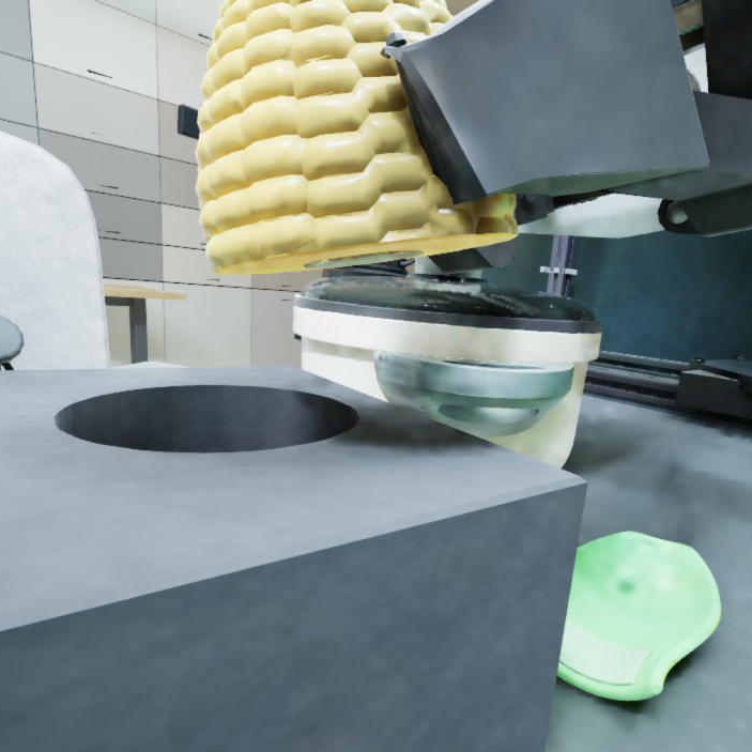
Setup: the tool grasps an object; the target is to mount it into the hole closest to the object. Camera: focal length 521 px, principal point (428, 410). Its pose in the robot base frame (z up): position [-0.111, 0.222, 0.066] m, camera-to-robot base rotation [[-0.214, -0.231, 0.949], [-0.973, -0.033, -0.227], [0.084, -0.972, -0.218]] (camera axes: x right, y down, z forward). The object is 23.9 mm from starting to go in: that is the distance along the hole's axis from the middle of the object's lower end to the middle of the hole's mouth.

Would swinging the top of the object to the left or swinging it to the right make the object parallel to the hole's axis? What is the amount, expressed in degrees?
Right, 12°
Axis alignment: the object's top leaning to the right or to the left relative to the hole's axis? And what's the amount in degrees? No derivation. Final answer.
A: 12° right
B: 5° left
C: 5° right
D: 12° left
D
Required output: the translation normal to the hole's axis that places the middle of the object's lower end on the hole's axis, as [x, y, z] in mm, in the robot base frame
[11.2, 20.2, 0.0]
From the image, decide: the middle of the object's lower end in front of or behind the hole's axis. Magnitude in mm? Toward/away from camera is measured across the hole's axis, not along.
In front, 12 mm
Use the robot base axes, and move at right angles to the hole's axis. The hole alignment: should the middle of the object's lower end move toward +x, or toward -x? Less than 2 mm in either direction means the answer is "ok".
+x
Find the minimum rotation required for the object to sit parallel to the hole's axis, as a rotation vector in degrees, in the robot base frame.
[12, -1, 0]
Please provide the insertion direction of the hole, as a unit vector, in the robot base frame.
[0.00, 0.00, -1.00]
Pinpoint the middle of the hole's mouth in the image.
(221, 410)
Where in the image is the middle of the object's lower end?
(369, 260)
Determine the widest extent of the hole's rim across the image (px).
304 px
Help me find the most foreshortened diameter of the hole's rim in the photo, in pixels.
68 px
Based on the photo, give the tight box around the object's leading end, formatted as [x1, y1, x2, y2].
[213, 238, 518, 278]
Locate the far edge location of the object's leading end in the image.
(353, 268)
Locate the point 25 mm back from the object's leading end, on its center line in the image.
(338, 47)
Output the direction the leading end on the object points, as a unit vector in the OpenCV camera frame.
[0.12, 0.96, 0.24]
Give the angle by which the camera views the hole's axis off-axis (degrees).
76°
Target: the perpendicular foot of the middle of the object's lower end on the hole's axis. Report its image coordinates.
(221, 249)
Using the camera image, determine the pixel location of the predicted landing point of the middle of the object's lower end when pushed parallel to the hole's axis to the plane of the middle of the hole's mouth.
(359, 433)
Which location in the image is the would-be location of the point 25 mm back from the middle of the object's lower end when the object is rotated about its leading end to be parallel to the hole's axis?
(381, 49)
